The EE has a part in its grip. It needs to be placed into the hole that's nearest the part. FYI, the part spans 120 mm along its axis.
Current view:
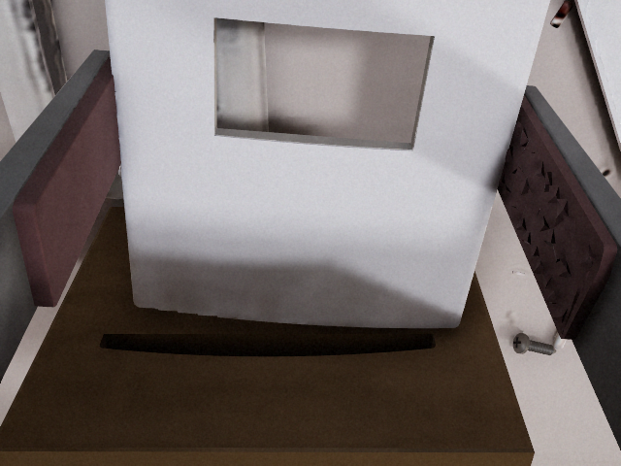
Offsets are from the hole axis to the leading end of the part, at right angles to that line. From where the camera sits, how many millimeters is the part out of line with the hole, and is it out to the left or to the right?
8 mm, to the right

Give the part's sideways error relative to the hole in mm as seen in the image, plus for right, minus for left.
+8 mm

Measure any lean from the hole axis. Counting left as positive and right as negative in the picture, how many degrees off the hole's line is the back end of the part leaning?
-5°

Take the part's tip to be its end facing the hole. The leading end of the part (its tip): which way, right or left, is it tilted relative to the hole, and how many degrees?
Left, 5°

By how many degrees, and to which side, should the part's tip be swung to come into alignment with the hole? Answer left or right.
5 degrees, right

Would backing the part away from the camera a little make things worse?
Yes

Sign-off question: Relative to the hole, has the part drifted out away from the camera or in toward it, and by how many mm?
Out away from the camera, 5 mm
